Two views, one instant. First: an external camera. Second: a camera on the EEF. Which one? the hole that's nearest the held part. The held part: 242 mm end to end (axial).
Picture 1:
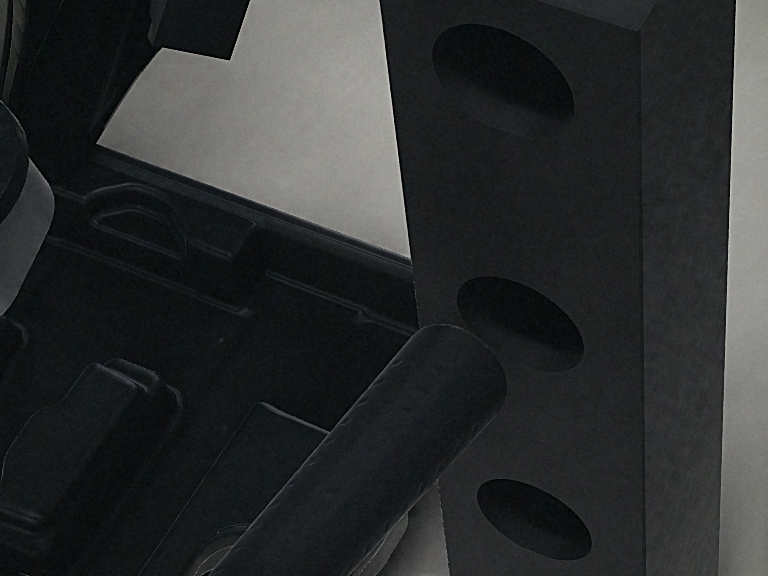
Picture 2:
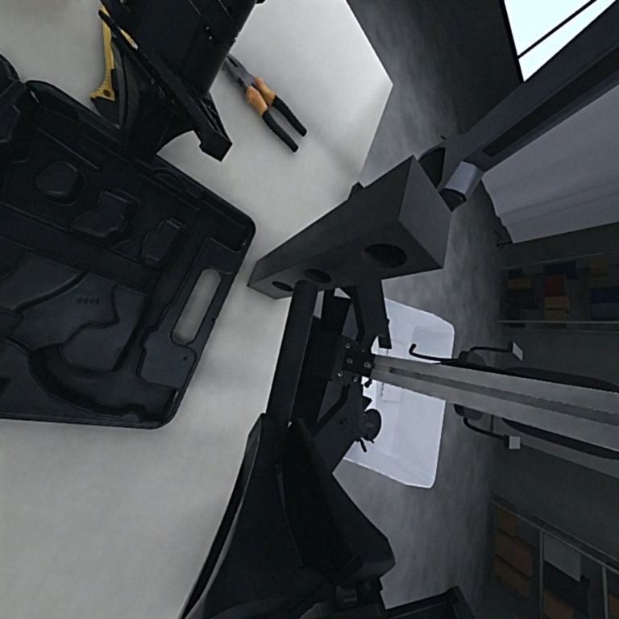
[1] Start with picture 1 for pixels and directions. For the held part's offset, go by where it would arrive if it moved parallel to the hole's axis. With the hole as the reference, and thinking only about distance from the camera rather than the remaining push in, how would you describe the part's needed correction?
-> Closer to the camera
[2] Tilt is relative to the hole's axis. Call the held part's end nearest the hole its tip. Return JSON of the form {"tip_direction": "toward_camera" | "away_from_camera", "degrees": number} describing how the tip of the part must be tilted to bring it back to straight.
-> {"tip_direction": "toward_camera", "degrees": 13}
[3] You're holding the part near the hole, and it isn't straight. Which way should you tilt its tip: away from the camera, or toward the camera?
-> toward
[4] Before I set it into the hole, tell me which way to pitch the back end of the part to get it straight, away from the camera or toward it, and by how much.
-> Away from the camera by 13°
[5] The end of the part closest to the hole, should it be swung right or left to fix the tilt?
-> It should be swung left.
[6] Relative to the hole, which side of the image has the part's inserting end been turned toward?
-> Right
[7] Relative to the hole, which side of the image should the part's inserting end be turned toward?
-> Left
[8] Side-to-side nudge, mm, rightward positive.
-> 5.6 mm
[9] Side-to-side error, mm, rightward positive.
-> -5.6 mm
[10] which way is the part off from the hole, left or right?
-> left
